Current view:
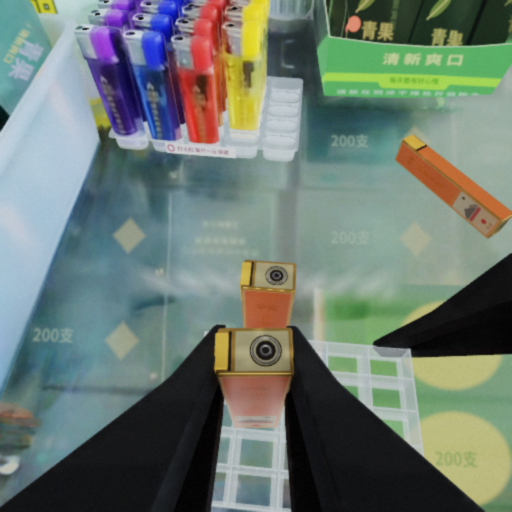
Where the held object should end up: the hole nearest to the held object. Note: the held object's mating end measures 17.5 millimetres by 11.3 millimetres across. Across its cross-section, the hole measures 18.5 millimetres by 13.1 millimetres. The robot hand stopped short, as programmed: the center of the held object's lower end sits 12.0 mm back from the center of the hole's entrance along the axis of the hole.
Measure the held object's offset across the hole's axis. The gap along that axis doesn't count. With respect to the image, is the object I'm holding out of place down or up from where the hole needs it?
down
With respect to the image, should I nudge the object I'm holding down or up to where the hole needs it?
up
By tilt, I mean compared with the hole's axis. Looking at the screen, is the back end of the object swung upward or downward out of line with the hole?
downward
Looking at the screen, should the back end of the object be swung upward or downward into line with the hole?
upward
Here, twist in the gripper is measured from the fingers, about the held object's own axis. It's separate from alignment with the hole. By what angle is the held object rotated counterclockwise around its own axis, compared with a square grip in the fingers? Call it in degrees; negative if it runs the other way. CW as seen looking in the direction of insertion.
2
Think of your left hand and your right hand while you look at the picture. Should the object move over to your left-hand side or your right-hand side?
It should move over to the right-hand side.
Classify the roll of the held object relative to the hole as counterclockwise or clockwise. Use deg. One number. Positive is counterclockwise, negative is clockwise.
6
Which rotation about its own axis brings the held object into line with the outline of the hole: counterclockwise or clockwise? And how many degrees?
Clockwise, 6 degrees
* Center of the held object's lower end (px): (255, 413)
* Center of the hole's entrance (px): (259, 413)
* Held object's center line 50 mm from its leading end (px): (255, 383)
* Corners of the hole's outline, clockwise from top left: (239, 395), (282, 399), (280, 431), (236, 427)
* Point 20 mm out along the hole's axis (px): (260, 401)
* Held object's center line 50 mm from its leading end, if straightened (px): (257, 374)
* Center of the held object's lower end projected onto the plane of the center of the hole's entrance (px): (255, 419)
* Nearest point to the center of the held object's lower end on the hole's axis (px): (260, 406)
